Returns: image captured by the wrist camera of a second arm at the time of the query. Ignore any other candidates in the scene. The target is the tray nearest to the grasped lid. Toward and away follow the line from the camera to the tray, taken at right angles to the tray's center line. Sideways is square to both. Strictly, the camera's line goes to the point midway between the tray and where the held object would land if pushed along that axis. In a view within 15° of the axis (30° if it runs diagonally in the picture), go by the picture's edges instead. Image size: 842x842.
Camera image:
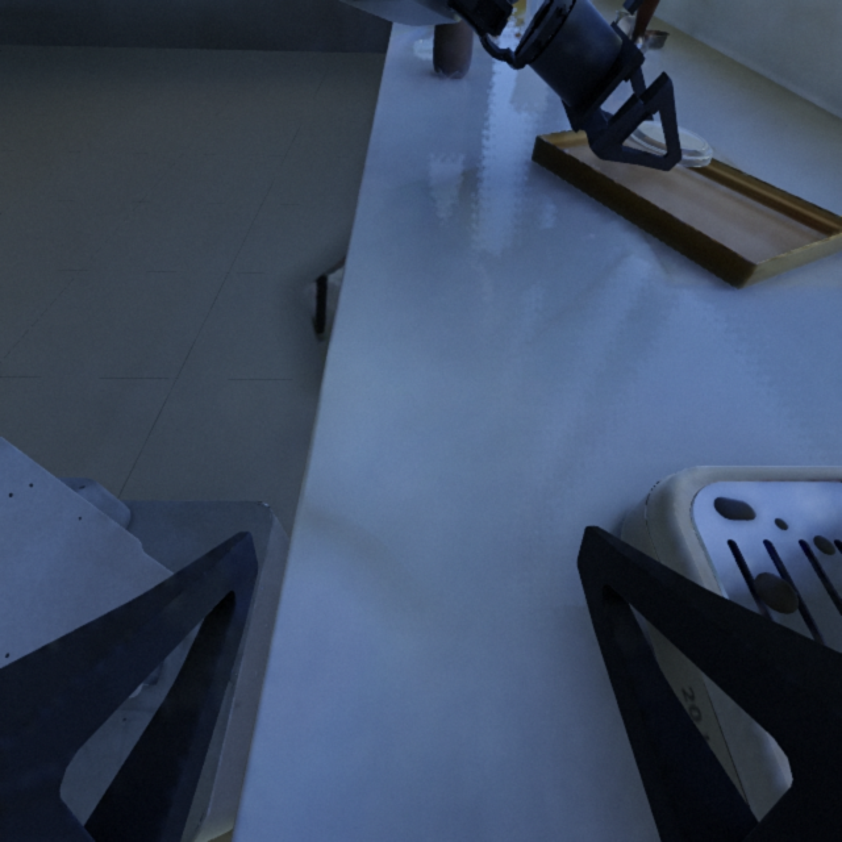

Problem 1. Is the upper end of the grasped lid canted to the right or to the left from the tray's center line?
right
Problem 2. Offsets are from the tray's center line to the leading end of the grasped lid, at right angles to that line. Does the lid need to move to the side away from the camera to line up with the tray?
No
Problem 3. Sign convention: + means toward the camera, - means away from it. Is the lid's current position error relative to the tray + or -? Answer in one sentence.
The error is -.
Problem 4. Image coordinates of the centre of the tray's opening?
(677, 176)
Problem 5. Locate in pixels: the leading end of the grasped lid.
(665, 147)
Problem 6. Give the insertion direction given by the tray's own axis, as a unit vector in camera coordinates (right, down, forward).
[-0.02, 0.61, 0.79]
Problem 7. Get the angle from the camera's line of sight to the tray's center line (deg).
71.4 deg
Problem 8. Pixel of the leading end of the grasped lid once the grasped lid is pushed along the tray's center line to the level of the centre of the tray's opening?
(659, 162)
